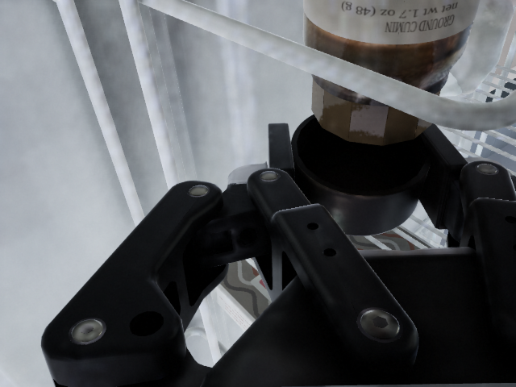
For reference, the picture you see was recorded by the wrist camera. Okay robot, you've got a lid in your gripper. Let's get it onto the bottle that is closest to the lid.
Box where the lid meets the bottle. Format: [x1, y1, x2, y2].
[260, 30, 510, 280]
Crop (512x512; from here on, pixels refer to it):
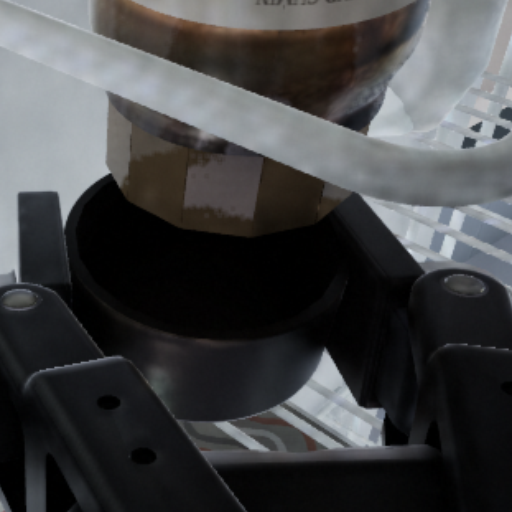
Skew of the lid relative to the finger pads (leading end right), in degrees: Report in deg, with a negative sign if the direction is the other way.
1
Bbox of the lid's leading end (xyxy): [64, 154, 351, 341]
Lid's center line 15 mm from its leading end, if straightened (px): [196, 309]
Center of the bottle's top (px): [229, 161]
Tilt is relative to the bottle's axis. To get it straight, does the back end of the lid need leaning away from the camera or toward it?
Toward the camera
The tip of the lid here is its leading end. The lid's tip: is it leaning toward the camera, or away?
toward
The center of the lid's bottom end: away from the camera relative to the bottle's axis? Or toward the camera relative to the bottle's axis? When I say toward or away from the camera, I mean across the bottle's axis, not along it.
Toward
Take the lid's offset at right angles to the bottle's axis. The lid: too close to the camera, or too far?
Too close
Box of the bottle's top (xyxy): [108, 99, 353, 235]
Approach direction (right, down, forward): [-0.05, -0.72, -0.69]
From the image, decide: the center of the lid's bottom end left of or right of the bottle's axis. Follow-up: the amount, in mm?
Left, 2.1 mm
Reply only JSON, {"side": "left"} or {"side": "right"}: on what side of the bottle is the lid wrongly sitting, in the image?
{"side": "left"}
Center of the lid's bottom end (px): [205, 238]
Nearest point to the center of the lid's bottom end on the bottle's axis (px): [224, 195]
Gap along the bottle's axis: 6.5 mm
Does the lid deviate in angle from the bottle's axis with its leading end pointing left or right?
Right
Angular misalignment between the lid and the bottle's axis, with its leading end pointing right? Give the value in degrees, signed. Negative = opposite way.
2
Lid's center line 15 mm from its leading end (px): [192, 307]
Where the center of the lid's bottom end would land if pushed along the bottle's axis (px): [209, 203]
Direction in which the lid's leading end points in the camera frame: [-0.02, -0.69, -0.72]
